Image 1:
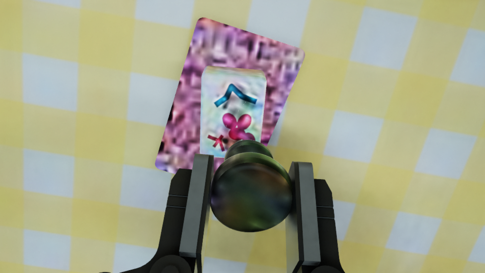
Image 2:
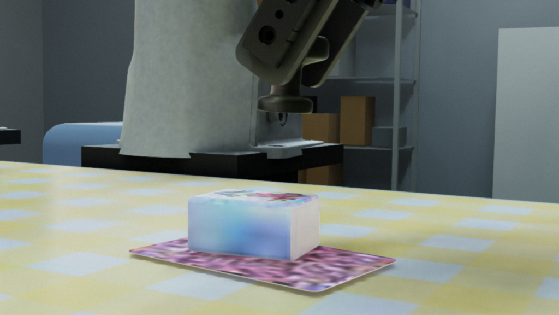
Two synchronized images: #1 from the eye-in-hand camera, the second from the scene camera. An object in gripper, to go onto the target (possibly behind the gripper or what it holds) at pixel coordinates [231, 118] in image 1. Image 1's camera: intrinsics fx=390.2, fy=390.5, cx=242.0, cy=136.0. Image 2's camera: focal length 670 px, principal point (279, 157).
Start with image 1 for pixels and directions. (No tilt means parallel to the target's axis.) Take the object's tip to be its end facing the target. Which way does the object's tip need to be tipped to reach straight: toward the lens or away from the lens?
Away from the lens, by 3°.
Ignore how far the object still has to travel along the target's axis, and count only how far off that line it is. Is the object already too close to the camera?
No
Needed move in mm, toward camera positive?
9 mm
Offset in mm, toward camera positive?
-9 mm
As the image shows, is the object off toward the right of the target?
Yes
